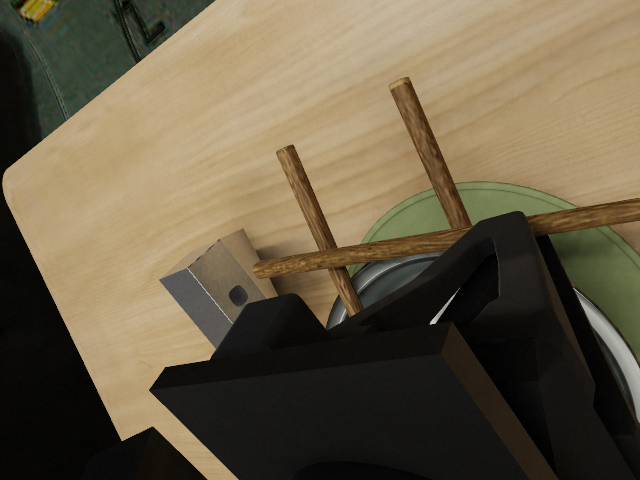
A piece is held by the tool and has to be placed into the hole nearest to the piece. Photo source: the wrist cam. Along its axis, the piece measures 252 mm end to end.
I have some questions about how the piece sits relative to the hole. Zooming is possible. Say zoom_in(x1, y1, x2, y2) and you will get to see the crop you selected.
zoom_in(170, 210, 300, 340)
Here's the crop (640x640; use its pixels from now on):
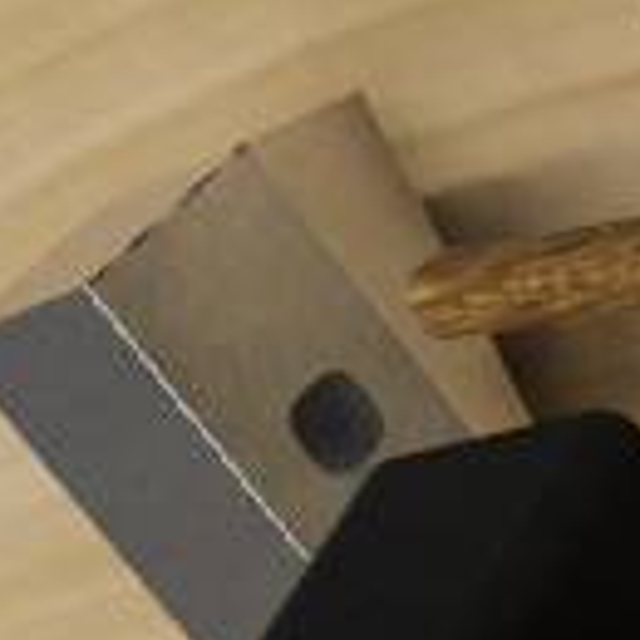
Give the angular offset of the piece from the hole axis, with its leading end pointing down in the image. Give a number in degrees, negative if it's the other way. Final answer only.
-5.5
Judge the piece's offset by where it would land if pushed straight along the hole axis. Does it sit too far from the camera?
No.
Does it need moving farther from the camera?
Yes.
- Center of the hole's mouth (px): (337, 423)
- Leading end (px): (438, 295)
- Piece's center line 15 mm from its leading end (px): (537, 280)
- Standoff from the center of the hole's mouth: 25.9 mm
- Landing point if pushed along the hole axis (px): (302, 341)
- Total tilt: 6.3°
